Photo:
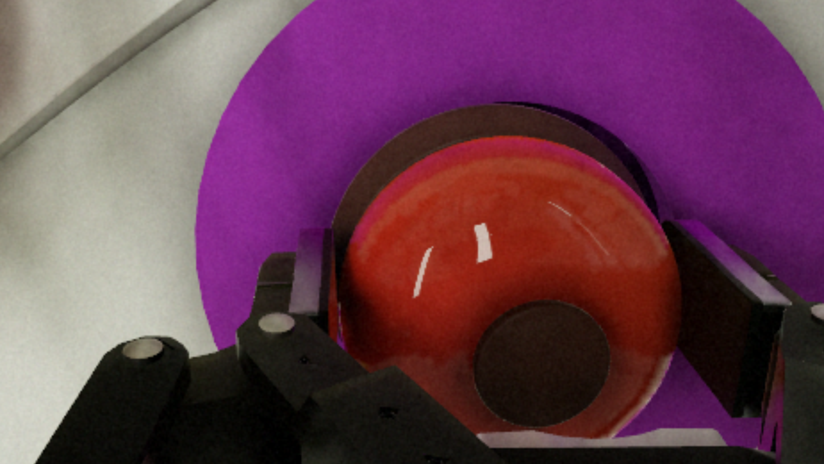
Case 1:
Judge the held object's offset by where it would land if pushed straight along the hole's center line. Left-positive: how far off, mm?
4 mm
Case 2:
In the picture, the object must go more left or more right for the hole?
More right
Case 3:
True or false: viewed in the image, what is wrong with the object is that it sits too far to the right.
False
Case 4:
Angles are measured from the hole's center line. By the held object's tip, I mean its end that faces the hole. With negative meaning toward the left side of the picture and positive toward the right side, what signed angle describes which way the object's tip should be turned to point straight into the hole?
+8°
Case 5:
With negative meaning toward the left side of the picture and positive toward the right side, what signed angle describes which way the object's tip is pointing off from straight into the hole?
-8°
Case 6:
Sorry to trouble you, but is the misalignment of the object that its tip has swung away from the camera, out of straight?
No
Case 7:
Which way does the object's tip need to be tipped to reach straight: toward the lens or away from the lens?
Away from the lens, by 2°.
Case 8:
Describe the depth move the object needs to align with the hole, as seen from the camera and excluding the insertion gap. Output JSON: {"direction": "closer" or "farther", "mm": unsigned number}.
{"direction": "farther", "mm": 2}
